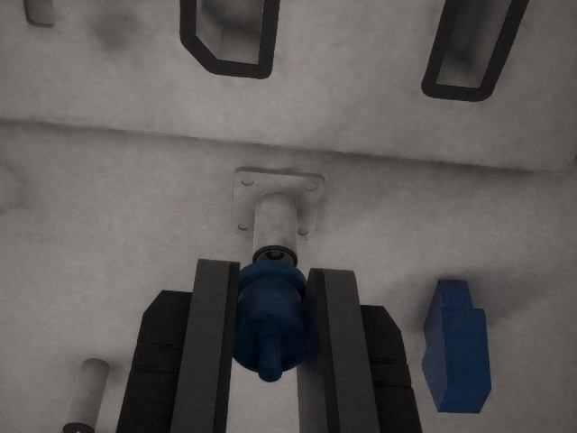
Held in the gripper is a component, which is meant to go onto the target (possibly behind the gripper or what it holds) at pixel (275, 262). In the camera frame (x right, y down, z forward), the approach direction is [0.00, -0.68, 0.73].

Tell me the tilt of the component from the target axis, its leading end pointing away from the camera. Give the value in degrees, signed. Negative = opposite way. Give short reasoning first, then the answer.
If it were straight, the component would be seen about 50° from end-on
It's seen about 35° from end-on
Its rear end leans 50 - 35 = 15° nearer to the camera, so its leading end points further from the camera
Answer: +15
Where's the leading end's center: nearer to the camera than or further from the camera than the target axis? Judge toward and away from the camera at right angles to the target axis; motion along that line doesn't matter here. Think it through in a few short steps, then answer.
Leading end at [269, 290], target at [275, 262]
Gap along the axis ≈ 4.2 mm
Pushed straight on, it lands at [269, 273]
Its miss has a component of 10.5 px further from the camera
Scale that way ≈ 3.63 px/mm
Offset = 10.5 / 3.63 = 2.9 mm
Answer: Further
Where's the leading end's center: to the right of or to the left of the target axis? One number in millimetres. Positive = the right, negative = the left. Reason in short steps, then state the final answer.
Leading end at [269, 290], target at [275, 262]
Gap along the axis ≈ 4.2 mm
Pushed straight on, it lands at [269, 273]
Its miss has a component of 5.3 px to the left
Scale that way ≈ 5.36 px/mm
Offset = 5.3 / 5.36 = 1.0 mm
Answer: -1.0
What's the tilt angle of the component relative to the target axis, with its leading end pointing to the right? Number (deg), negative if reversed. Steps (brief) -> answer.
Leading end at [269, 290]
20 mm back along its center line: [270, 364]
If it were straight, that would be at [266, 385]
The difference has a component of 3.6 px to the right
At about 6.31 px/mm, that's 3.6 / 6.31 = 0.6 mm
Its rear end leans asin(0.6 / 20) = 2° that way, so its leading end points to the left
Answer: -2
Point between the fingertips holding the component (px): [269, 334]
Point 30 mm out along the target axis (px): [272, 408]
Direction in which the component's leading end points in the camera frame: [-0.04, -0.48, 0.88]
